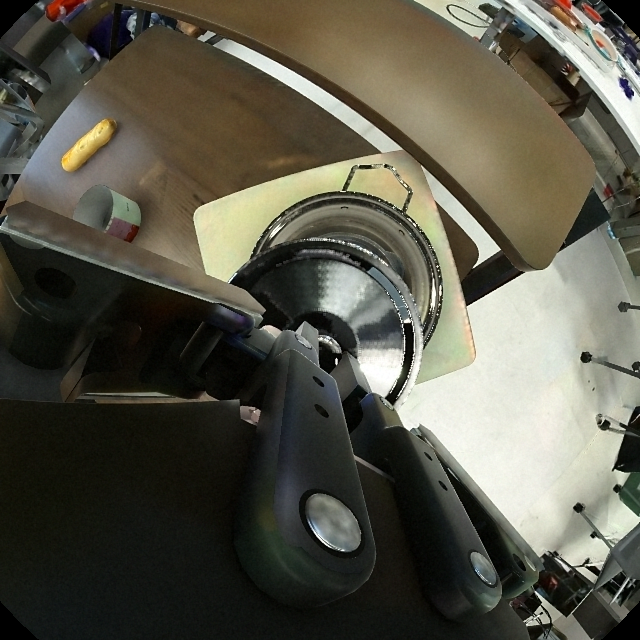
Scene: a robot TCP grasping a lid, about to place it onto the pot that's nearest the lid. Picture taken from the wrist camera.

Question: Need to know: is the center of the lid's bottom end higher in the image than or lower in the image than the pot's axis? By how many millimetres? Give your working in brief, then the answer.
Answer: Leading end at (317, 350), pot at (346, 289)
Gap along the axis ≈ 12.8 mm
Pushed straight on, it lands at (317, 346)
Its miss has a component of 57.5 px toward the bottom of the picture
Scale that way ≈ 2.07 px/mm
Offset = 57.5 / 2.07 = 27.8 mm
Answer: Lower, 27.8 mm
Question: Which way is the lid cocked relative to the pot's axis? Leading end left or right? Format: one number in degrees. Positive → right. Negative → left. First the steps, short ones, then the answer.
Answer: Leading end at (317, 350)
10 mm back along its center line: (319, 356)
If it were straight, that would be at (317, 354)
The difference has a component of 2.4 px right
At about 2.45 px/mm, that's 2.4 / 2.45 = 1.0 mm
Its tail end leans asin(1.0 / 10) = 6° that way, so its leading end points left
Answer: -6
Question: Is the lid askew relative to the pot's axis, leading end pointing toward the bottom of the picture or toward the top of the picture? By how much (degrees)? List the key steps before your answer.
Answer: Leading end at (317, 350)
10 mm back along its center line: (319, 356)
If it were straight, that would be at (317, 354)
The difference has a component of 1.4 px toward the bottom of the picture
At about 2.4 px/mm, that's 1.4 / 2.4 = 0.6 mm
Its tail end leans asin(0.6 / 10) = 3° that way, so its leading end points toward the top of the picture
Answer: Up, 3°
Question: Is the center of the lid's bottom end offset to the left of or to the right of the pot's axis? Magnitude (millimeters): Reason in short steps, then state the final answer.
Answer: Leading end at (317, 350), pot at (346, 289)
Gap along the axis ≈ 12.8 mm
Pushed straight on, it lands at (317, 346)
Its miss has a component of 28.7 px left
Scale that way ≈ 2.08 px/mm
Offset = 28.7 / 2.08 = 13.8 mm
Answer: Left, 13.8 mm
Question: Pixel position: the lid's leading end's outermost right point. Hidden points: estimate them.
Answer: (408, 347)
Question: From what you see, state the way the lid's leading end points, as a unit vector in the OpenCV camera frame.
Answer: [-0.09, -0.12, 0.99]
